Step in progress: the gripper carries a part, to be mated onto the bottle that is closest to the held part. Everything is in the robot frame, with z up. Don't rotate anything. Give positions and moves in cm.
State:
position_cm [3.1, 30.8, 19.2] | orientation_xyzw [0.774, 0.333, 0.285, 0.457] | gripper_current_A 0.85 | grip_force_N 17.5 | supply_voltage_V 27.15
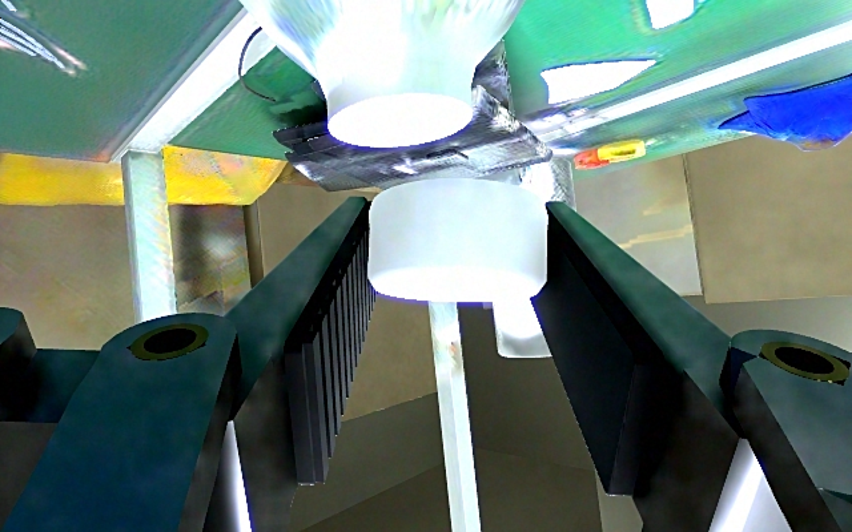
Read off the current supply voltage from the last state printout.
27.15 V
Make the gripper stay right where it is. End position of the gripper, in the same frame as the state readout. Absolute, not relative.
[3.1, 30.8, 19.2]
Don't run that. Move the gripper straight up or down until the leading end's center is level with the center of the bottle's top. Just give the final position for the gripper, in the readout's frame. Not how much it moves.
[3.1, 30.8, 17.3]
